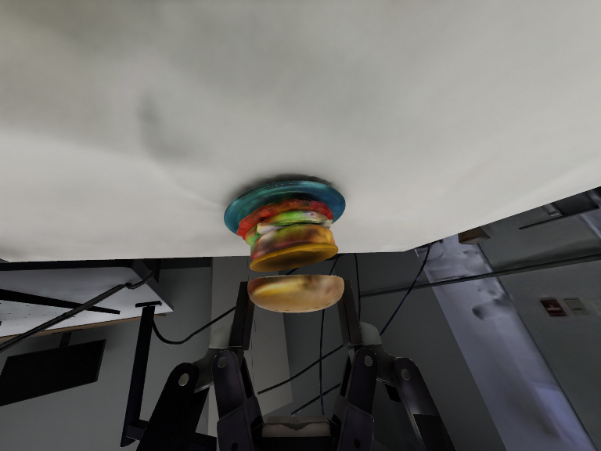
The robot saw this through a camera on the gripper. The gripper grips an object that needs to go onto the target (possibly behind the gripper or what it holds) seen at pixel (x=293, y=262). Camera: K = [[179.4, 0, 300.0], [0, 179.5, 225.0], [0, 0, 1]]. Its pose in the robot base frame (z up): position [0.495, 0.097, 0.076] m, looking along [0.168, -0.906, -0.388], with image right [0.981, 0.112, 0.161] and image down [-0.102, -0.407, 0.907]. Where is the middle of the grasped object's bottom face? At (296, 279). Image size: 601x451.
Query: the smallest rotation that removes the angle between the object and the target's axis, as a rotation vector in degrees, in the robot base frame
[-2, 8, 0]

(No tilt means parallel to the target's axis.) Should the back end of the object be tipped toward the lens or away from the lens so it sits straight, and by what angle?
Toward the lens, 2°

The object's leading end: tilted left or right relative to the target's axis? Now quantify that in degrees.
8° right

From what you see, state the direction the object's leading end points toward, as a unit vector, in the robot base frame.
[0.13, 0.04, -0.99]

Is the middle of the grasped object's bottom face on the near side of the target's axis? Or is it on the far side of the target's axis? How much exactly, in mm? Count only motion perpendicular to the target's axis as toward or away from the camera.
Can't tell exactly from this view: somewhere between 7.0 mm to the near side and 9.0 mm to the far side. A closer look or another angle would help.

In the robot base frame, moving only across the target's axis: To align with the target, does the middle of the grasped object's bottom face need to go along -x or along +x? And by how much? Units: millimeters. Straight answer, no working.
0.5 mm +x
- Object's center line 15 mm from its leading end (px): (296, 301)
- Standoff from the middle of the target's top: 13.8 mm
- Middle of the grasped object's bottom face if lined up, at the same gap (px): (296, 280)
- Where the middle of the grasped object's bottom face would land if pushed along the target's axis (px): (293, 261)
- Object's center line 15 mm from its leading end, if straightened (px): (299, 301)
